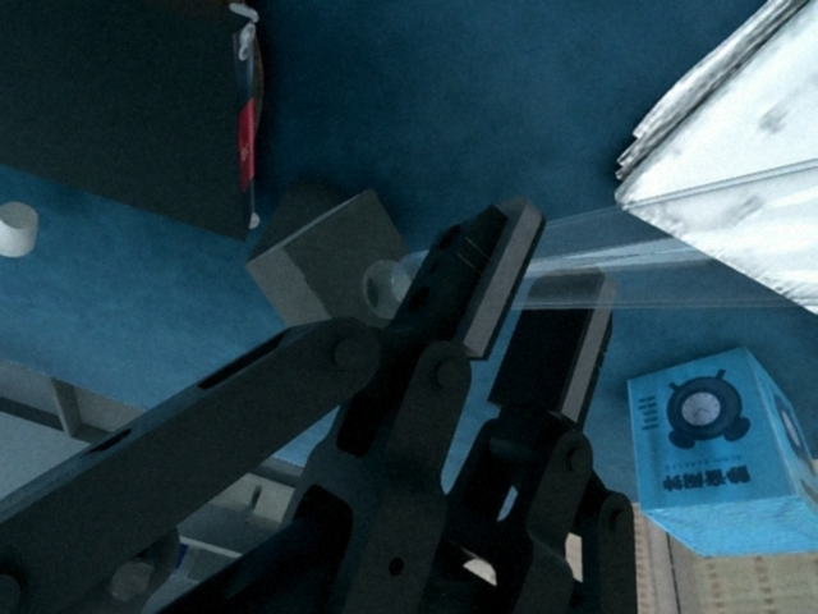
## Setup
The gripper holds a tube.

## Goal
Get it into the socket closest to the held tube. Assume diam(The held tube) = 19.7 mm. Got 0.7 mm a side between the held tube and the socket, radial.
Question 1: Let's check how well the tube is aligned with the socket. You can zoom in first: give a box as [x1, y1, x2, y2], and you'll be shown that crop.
[320, 200, 460, 340]
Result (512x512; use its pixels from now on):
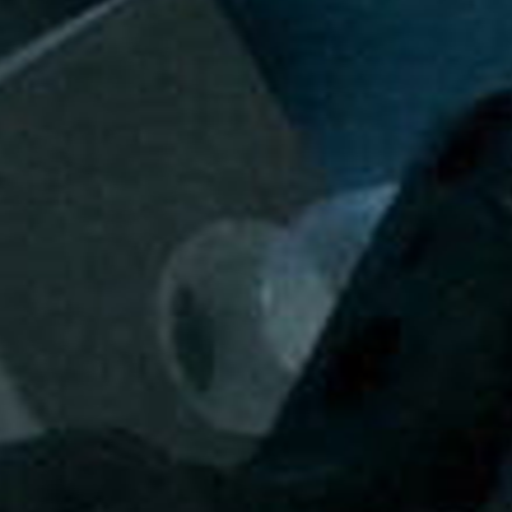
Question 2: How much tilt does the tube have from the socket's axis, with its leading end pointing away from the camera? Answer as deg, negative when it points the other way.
10
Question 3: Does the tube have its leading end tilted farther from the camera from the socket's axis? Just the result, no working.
yes
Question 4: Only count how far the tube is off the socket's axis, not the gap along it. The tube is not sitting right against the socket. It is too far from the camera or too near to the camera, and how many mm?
Too near to the camera, by 3.0 mm.
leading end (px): [349, 299]
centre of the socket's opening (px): [250, 325]
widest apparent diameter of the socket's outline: 196 px
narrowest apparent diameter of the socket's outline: 160 px
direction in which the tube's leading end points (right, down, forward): [-0.46, 0.01, 0.89]
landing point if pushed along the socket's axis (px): [227, 326]
